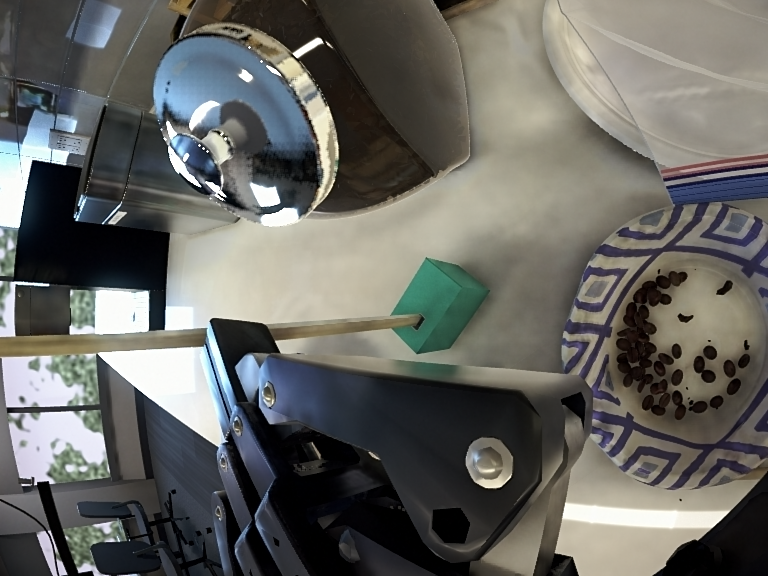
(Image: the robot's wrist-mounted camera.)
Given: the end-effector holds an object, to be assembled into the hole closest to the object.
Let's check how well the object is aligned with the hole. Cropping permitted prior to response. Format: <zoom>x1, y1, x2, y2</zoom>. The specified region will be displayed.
<zoom>380, 250, 480, 350</zoom>
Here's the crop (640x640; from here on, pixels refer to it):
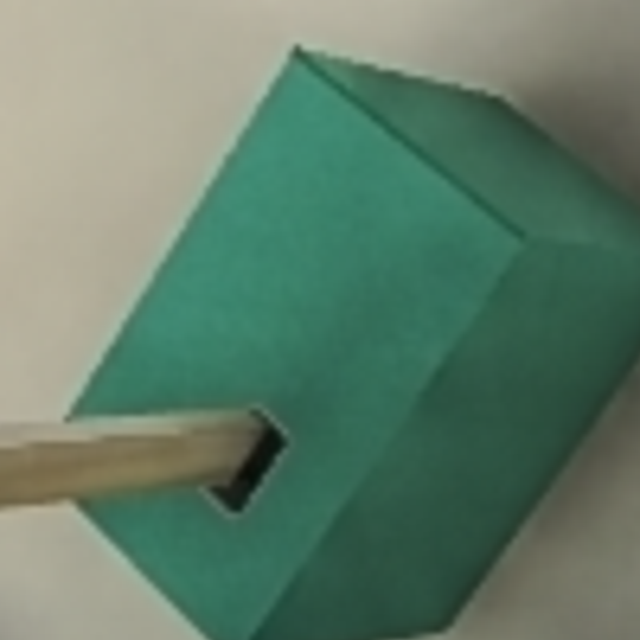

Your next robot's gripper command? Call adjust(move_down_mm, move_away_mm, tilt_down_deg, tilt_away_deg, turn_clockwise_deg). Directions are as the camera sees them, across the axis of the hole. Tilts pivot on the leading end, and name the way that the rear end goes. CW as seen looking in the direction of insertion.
adjust(1.6, 1.9, -2, 3, 1)
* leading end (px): (238, 445)
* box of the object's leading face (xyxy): [208, 406, 268, 485]
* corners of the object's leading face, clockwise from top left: (247, 406), (268, 424), (228, 485), (208, 466)
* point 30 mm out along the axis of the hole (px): (56, 468)
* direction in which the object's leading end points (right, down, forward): [0.57, 0.02, 0.82]
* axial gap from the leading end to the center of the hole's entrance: 4 mm
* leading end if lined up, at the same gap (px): (221, 463)
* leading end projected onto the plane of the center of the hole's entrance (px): (260, 445)
